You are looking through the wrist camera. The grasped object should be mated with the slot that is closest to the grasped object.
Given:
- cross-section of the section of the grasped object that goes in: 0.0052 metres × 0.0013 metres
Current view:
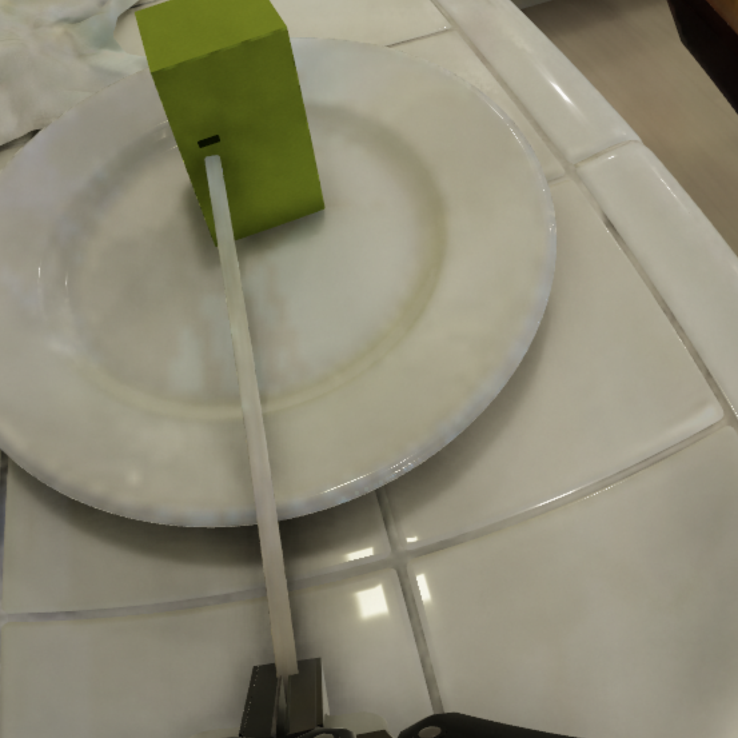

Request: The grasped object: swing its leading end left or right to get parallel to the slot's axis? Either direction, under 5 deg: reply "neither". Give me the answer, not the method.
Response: Left
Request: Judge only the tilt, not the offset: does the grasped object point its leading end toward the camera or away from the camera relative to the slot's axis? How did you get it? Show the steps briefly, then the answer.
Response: If it were straight, the grasped object would be seen about 40° from end-on
It's seen about 55° from end-on
Its rear end leans 55 - 40 = 15° away from the camera, so its leading end points toward the camera
Answer: Toward
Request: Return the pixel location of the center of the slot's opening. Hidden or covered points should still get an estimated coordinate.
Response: (208, 141)
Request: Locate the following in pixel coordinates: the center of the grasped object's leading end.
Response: (212, 157)
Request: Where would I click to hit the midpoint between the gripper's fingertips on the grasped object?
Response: (293, 694)
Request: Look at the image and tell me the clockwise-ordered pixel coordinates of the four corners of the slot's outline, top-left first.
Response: (197, 141), (218, 134), (220, 141), (199, 148)
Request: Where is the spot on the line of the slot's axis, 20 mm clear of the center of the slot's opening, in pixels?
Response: (223, 183)
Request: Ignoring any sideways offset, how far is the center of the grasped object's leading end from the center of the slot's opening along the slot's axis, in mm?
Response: 4.0 mm
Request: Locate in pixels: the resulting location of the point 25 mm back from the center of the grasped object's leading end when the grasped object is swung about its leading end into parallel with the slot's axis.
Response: (230, 211)
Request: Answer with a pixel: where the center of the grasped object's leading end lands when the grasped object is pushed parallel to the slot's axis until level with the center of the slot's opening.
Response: (209, 149)
